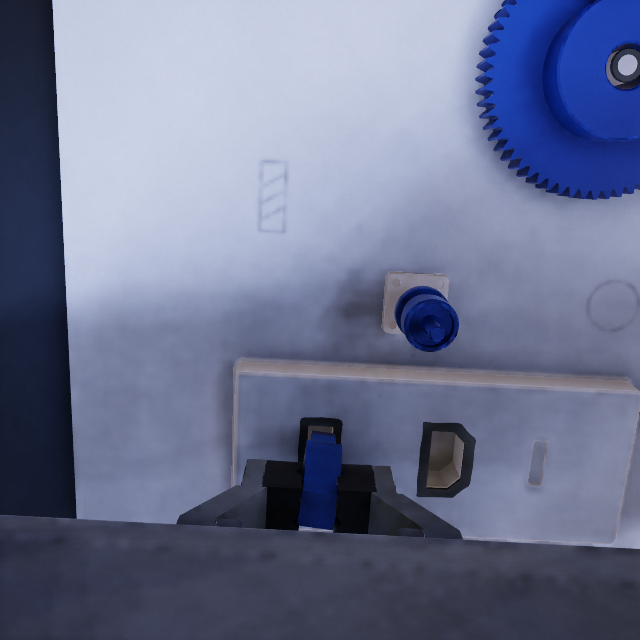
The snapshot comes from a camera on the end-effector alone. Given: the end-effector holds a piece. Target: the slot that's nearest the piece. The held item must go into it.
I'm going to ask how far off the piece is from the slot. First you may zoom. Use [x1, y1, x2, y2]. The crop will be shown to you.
[230, 380, 400, 550]
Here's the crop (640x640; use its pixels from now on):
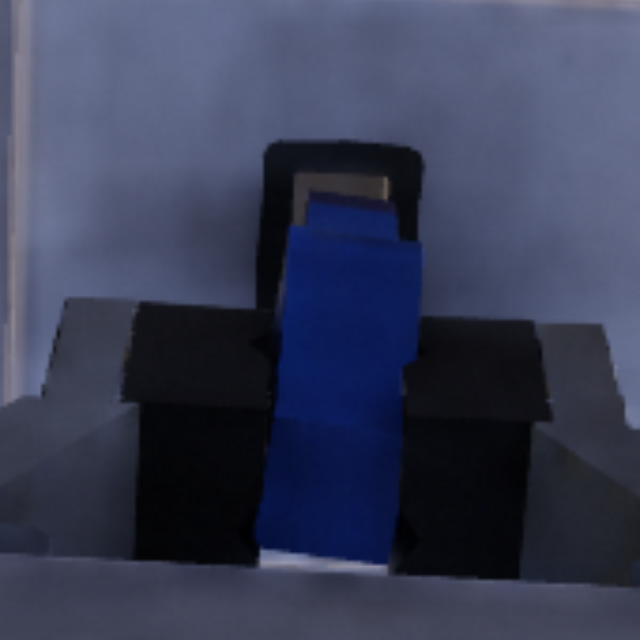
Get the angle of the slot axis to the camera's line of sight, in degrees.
26
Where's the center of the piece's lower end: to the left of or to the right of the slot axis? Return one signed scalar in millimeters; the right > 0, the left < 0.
0
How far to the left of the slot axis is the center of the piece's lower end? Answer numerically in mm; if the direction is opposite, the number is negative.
0
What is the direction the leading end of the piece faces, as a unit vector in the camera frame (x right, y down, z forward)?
[0.00, -0.25, 0.97]
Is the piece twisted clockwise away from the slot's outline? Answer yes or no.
Yes
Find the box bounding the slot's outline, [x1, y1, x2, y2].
[281, 170, 391, 404]
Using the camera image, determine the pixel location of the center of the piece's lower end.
(333, 306)
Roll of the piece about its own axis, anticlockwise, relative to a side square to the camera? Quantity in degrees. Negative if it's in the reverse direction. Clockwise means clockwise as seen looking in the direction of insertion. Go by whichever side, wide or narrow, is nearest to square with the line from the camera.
-9
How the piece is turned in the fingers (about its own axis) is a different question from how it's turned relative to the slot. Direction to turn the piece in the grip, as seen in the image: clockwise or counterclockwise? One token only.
counterclockwise
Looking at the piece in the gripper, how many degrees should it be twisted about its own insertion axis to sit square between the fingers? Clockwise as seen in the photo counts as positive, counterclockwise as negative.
-5°
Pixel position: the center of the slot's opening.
(335, 289)
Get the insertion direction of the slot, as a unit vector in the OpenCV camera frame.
[0.00, -0.24, 0.97]
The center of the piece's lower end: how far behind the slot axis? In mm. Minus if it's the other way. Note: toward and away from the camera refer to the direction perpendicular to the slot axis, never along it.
-1
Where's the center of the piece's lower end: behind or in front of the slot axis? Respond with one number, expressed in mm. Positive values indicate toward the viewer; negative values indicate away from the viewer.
1
